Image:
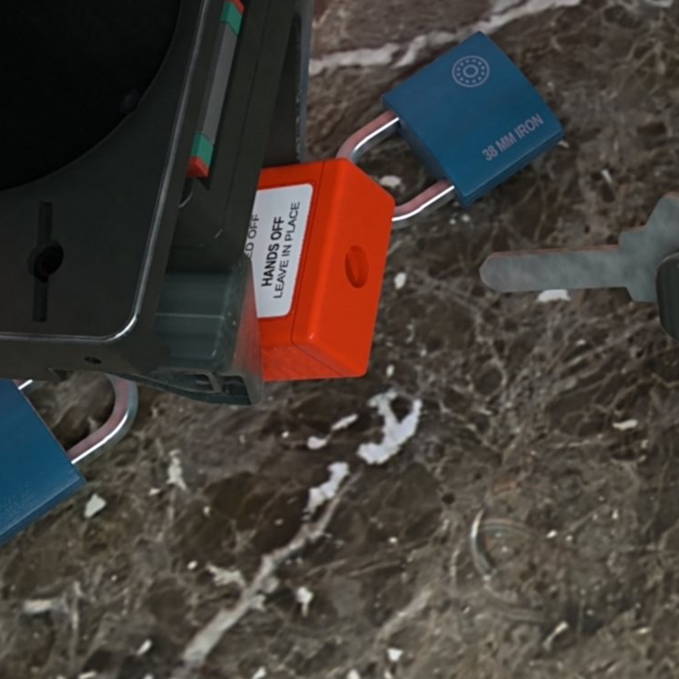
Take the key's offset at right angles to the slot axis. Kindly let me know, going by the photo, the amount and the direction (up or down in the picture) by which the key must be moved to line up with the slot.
Up, 3.4 mm
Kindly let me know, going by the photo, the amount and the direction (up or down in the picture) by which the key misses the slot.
Down, 3.4 mm
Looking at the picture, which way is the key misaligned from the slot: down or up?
Down
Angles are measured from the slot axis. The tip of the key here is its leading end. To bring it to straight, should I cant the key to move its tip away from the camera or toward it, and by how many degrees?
Tip toward the camera, 3°
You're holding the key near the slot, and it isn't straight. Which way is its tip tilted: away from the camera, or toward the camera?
away
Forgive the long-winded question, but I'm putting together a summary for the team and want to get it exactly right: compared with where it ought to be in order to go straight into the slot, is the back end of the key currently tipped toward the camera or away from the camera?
Toward
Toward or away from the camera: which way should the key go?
Away from the camera
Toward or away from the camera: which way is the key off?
Toward the camera
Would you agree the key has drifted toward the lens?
Yes
